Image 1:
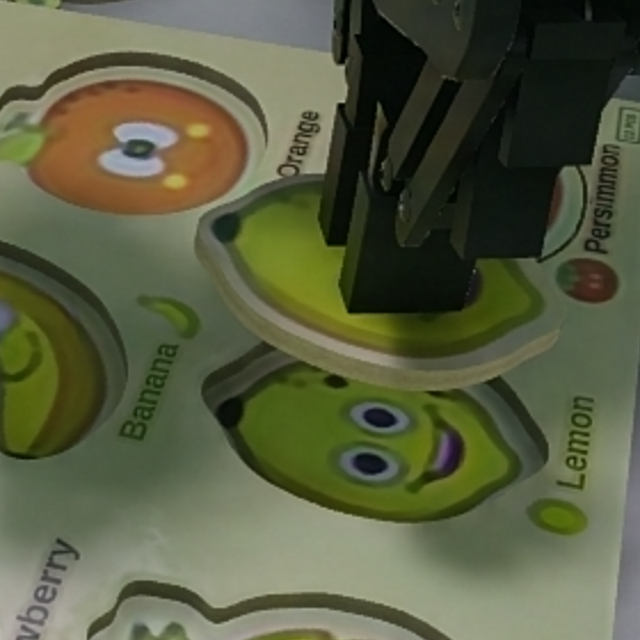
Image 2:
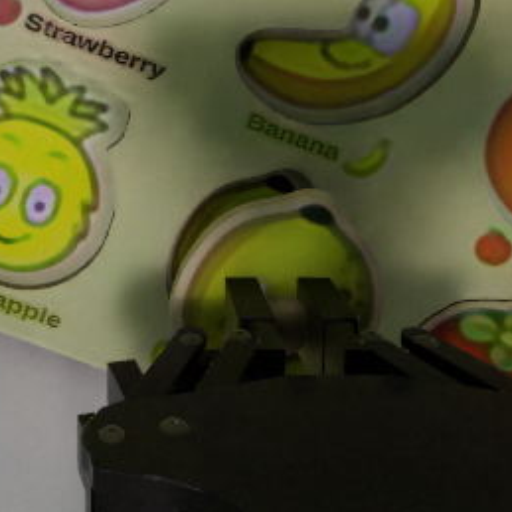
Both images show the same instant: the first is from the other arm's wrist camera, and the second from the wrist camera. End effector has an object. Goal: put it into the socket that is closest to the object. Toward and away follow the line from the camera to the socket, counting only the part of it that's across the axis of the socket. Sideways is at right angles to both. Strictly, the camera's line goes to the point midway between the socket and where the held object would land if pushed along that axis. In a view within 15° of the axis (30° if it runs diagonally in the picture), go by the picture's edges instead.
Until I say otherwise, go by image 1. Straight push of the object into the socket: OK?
No. Tilt the object's back end 5° left, pivoting on its leading end. Move the object 4.1 mm right and 4.6 mm farther from the camera. Then slide it straight in.
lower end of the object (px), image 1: [374, 284]
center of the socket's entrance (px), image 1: [373, 415]
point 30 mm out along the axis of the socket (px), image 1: [403, 274]
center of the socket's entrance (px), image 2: [258, 270]
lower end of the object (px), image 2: [273, 299]
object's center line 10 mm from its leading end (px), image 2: [283, 322]
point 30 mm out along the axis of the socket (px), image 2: [285, 320]
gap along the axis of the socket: 30.6 mm
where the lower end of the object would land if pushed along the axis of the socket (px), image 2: [247, 251]
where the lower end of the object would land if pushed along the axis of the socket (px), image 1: [346, 428]
